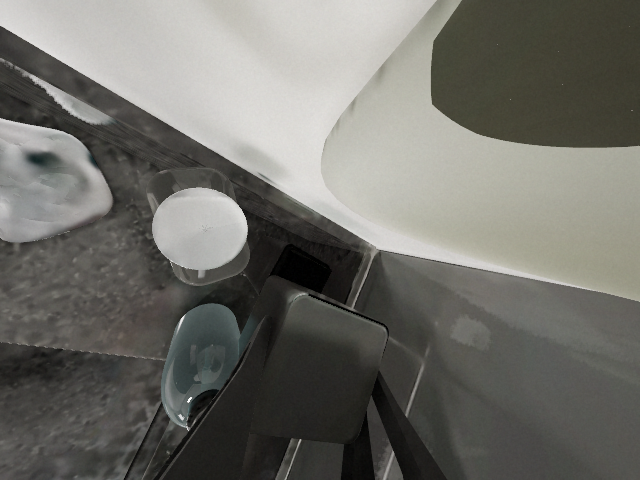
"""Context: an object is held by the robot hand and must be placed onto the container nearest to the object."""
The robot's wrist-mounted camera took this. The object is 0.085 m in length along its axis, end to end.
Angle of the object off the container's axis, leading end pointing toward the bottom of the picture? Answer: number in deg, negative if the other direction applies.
9

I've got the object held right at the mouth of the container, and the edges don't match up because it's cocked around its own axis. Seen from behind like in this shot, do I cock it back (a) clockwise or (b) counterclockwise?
a

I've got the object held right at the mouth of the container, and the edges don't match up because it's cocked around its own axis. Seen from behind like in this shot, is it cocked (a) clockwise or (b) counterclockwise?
b

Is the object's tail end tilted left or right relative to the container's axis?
Left

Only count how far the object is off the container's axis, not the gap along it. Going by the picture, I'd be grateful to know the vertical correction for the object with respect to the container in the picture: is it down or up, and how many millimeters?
Up, 21.7 mm

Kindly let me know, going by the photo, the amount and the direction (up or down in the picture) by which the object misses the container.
Down, 21.7 mm
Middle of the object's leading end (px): (287, 320)
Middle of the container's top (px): (301, 283)
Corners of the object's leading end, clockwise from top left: (269, 272), (331, 298), (305, 365), (234, 347)
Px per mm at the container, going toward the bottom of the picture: 0.9
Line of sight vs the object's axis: 23°
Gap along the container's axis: 30.5 mm
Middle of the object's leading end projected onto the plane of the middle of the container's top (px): (277, 307)
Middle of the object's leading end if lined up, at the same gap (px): (313, 292)
